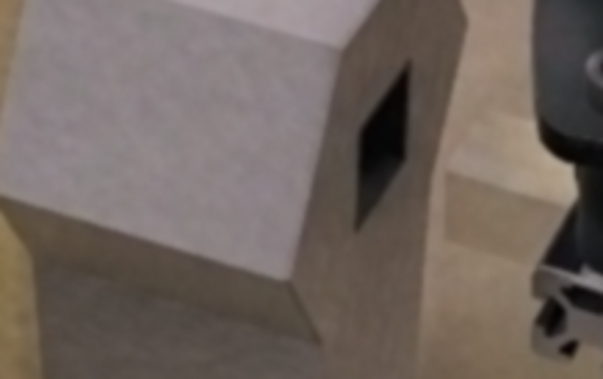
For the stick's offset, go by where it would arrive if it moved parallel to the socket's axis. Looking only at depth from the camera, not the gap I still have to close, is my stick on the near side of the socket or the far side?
It's on the far side.
